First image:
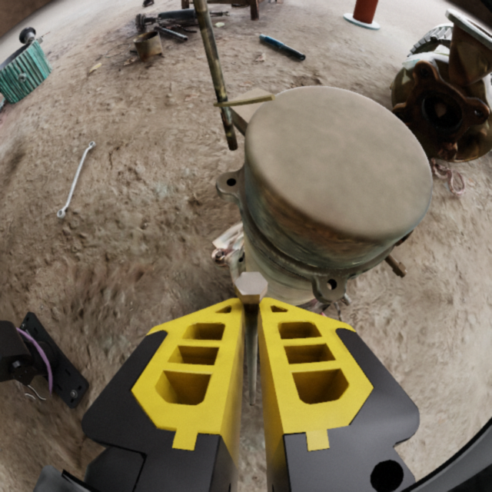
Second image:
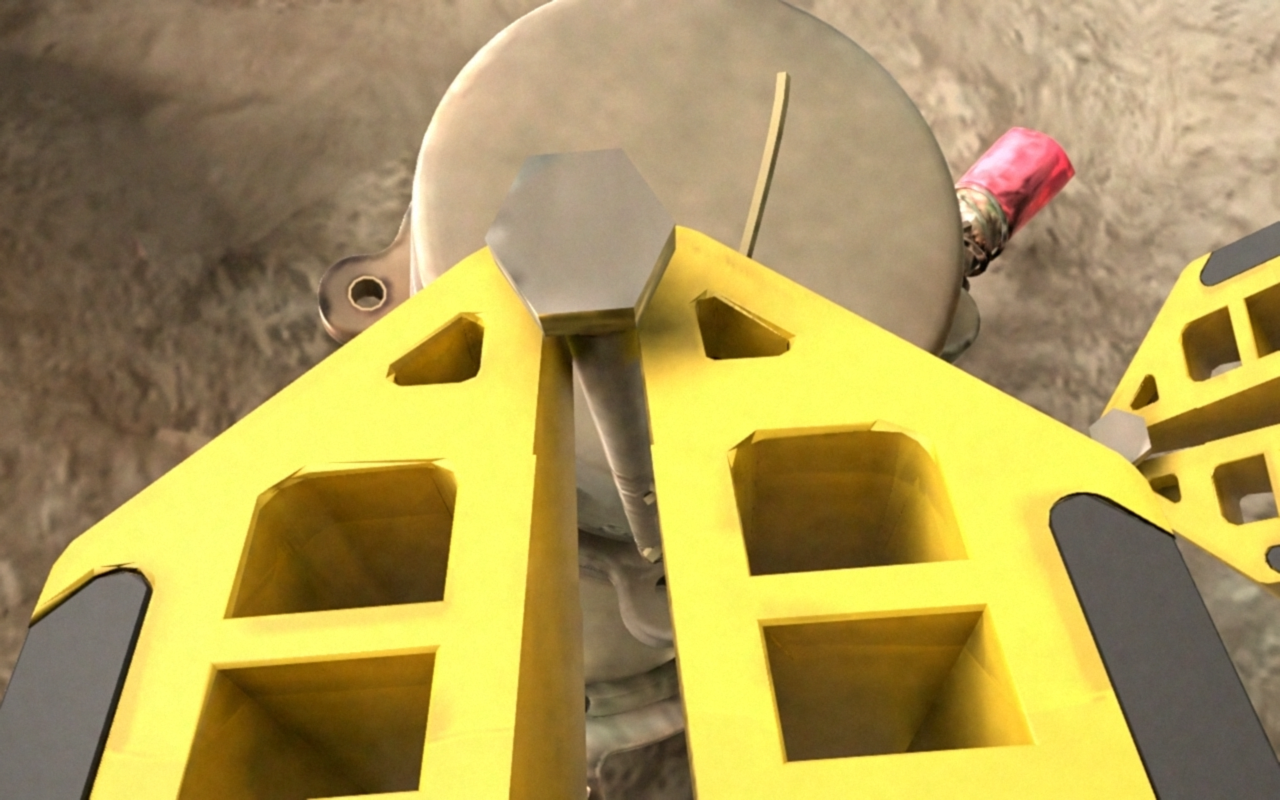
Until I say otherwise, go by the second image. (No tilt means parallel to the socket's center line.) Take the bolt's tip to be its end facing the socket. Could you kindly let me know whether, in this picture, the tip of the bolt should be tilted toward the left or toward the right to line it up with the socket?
The tip should be tilted toward the left.
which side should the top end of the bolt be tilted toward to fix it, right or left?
right
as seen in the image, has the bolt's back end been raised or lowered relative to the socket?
it's been lowered.
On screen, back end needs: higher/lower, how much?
Higher, 7°
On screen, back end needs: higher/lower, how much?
Higher, 7°
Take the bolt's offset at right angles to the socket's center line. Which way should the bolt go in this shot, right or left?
It should go right.
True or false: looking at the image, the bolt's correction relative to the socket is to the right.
True
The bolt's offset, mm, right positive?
-7 mm
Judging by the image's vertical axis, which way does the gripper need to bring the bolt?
Down
